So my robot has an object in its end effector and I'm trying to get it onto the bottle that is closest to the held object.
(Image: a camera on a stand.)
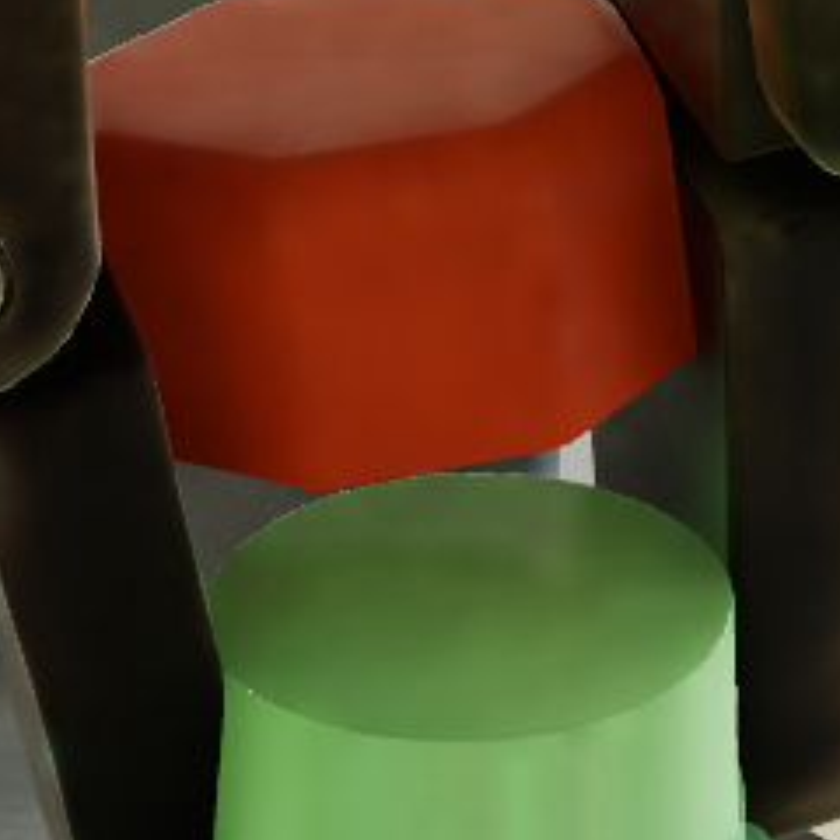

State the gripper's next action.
Swing the object's upper end 7 degrees to the right and 2 degrees nearer to the camera, pivoting on its lower end. Shift the object 2.5 mm to the right and 6.6 mm nearer to the camera. Then slide it straight on.
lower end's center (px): x=405, y=354
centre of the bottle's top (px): x=471, y=596
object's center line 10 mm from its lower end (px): x=368, y=135
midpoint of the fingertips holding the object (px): x=455, y=782
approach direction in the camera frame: [-0.09, 0.89, 0.45]
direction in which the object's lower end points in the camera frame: [0.04, 0.90, 0.44]
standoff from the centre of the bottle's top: 8.1 mm
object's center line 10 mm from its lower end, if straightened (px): x=399, y=137
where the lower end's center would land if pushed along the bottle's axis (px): x=410, y=519
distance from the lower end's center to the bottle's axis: 7.1 mm
